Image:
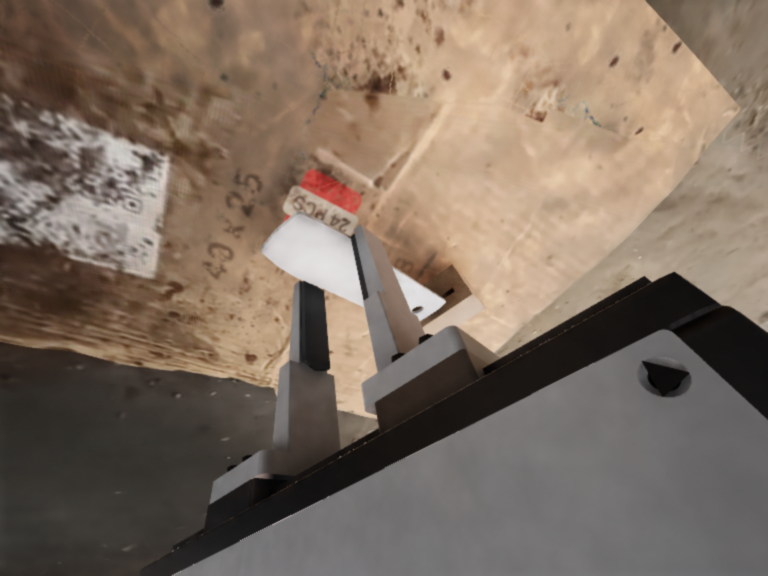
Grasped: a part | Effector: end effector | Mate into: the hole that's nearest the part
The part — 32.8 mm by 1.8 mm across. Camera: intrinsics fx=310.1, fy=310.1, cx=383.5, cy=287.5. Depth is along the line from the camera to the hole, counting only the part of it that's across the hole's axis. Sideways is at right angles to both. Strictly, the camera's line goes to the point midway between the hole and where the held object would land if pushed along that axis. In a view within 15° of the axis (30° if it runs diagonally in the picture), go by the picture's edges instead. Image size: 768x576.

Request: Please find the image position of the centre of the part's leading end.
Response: [427, 315]

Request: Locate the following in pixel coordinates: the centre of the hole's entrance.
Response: [432, 303]

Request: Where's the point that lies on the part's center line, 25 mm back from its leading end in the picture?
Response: [408, 304]

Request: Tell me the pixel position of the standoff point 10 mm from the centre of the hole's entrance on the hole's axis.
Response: [427, 300]

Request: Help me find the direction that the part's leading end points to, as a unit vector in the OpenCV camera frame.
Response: [0.58, 0.33, 0.75]

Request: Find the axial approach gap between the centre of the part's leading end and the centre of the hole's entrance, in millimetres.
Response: 3.2 mm

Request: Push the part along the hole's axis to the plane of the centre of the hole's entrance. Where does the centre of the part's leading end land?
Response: [429, 316]

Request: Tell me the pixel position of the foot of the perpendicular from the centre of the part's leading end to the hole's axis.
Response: [431, 302]

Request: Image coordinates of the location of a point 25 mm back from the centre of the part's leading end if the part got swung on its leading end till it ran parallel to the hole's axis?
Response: [412, 307]

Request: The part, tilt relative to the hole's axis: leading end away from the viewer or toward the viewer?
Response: Toward

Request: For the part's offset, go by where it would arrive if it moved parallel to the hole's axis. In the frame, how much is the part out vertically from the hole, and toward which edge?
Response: 8.6 mm, toward the bottom edge

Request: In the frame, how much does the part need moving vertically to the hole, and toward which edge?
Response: 8.6 mm, toward the top edge

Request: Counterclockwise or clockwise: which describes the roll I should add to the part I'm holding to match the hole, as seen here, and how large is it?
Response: Counterclockwise, 3°.

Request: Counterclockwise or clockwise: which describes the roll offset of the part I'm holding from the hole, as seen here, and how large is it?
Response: Clockwise, 3°.
